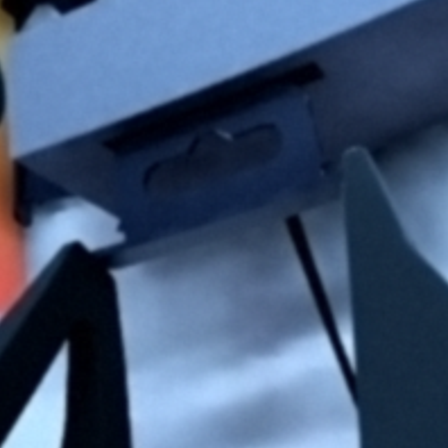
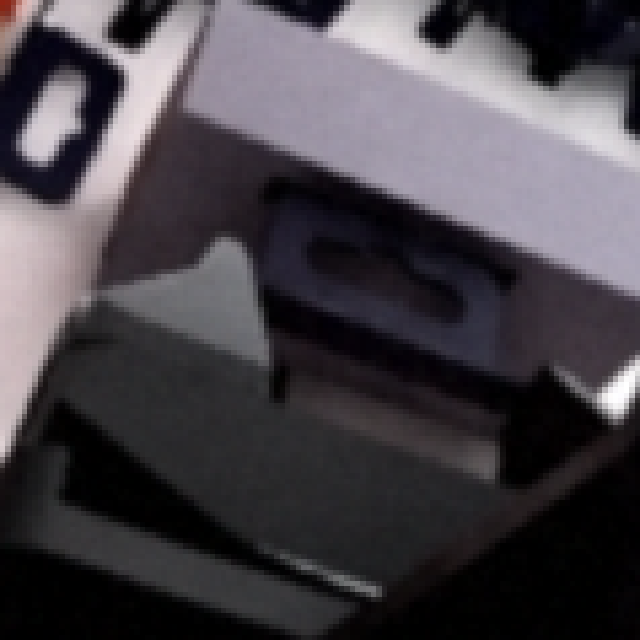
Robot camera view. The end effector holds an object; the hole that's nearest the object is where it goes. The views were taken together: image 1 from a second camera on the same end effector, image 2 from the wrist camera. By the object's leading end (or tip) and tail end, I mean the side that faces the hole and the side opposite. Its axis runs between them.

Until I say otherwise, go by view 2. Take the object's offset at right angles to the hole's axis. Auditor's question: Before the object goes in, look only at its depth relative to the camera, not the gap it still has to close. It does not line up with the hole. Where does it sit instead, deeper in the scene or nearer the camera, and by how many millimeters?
Nearer the camera, 2.3 mm
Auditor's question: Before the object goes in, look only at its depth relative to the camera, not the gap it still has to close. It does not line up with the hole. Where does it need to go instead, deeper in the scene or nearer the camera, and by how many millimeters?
Deeper in the scene, 2.3 mm
